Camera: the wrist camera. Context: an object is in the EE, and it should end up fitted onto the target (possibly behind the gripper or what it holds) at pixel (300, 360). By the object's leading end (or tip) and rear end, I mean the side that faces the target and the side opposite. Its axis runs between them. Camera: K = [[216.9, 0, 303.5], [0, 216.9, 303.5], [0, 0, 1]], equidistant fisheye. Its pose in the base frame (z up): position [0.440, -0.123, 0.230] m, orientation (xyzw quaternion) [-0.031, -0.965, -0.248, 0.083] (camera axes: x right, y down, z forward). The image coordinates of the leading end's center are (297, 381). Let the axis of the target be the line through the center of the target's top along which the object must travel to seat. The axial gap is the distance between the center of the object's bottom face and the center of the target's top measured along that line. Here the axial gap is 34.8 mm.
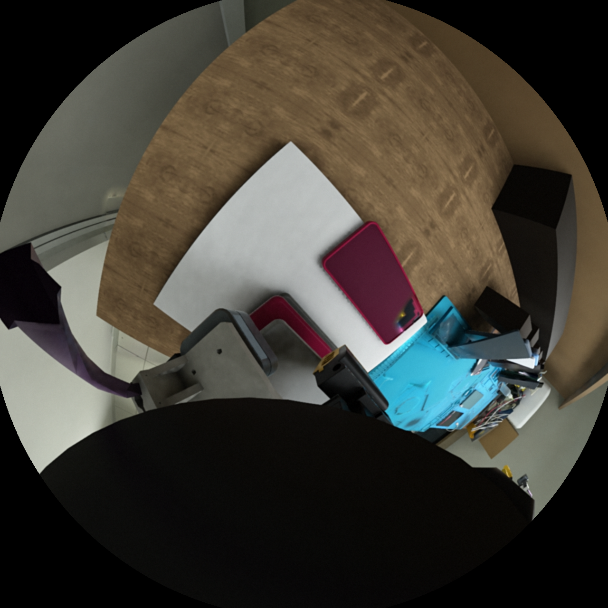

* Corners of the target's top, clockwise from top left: (227, 337), (279, 296), (355, 375), (314, 401)
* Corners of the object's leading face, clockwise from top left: (217, 363), (279, 314), (354, 389), (308, 419)
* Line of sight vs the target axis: 44°
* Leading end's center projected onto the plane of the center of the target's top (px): (292, 357)
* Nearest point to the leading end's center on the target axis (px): (306, 384)
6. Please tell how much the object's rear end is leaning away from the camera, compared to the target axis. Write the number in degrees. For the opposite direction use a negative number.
0
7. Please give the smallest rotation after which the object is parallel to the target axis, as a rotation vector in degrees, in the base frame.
[-1, 5, 0]
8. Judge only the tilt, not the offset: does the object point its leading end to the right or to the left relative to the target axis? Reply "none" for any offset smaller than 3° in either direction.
Left
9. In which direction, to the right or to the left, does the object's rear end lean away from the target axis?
Right
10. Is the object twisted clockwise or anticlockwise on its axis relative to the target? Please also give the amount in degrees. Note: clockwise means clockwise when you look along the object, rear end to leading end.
1° clockwise
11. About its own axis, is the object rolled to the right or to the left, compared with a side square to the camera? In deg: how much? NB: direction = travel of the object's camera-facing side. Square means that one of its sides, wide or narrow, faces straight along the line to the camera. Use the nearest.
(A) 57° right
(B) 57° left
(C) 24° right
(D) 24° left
D
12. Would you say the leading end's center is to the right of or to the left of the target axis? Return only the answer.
Left
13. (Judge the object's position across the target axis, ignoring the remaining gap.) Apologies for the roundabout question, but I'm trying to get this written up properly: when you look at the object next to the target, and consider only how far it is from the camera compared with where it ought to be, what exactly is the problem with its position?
It's too close to the camera
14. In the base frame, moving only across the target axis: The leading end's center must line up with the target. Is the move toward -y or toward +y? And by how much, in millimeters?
6.9 mm +y
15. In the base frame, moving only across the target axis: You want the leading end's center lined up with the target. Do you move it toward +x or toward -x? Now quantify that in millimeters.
8.7 mm -x
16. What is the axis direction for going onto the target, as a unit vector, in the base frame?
[0.00, 0.00, -1.00]
